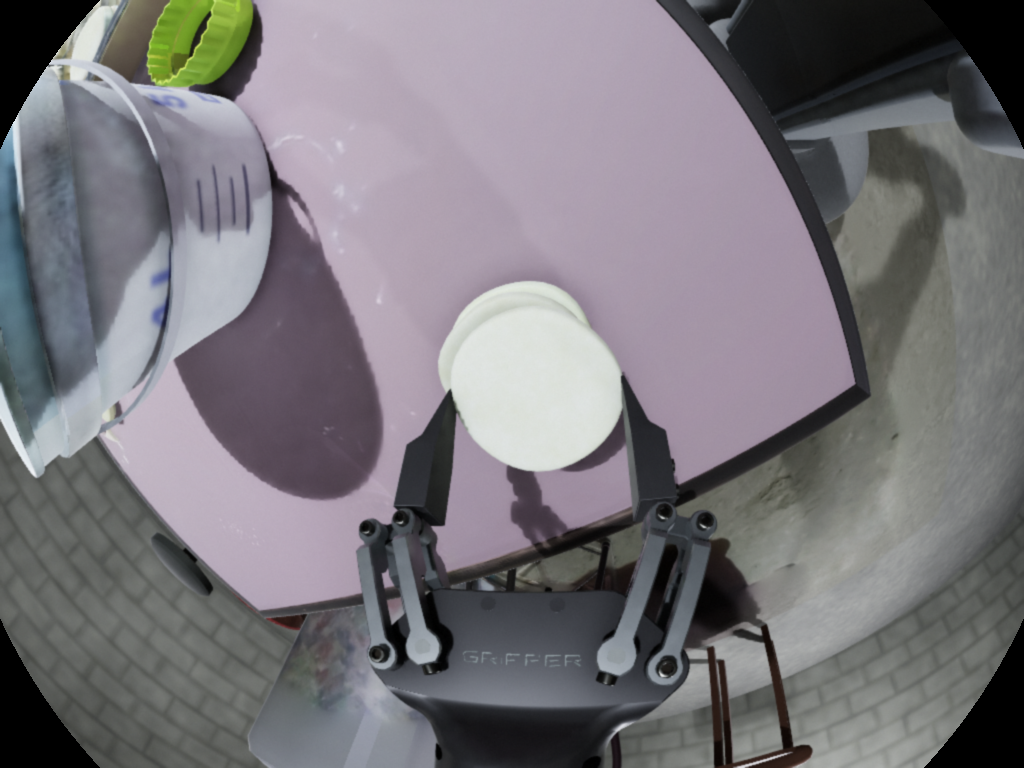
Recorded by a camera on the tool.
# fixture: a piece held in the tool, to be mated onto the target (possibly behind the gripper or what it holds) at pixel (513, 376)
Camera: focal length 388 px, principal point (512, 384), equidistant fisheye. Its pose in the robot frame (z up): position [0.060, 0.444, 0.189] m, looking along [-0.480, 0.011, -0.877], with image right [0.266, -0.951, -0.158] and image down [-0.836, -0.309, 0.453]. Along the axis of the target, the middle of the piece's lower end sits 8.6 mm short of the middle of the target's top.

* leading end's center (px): (536, 389)
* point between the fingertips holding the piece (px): (535, 378)
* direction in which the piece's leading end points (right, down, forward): [0.14, -0.32, 0.94]
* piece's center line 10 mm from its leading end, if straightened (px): (534, 400)
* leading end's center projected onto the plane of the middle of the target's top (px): (538, 380)

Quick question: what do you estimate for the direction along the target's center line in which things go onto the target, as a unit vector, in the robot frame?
[0.00, 0.00, -1.00]

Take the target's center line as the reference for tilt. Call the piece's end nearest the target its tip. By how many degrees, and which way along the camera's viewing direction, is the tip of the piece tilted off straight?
8.6° away from the camera

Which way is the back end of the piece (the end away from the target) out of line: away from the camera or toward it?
Toward it

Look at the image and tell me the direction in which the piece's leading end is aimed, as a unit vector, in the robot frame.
[-0.15, -0.03, -0.99]

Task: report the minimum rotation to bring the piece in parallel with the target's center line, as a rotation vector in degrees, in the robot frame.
[1, -9, 0]

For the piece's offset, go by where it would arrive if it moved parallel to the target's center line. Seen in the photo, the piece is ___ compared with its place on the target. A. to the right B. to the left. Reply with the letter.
A
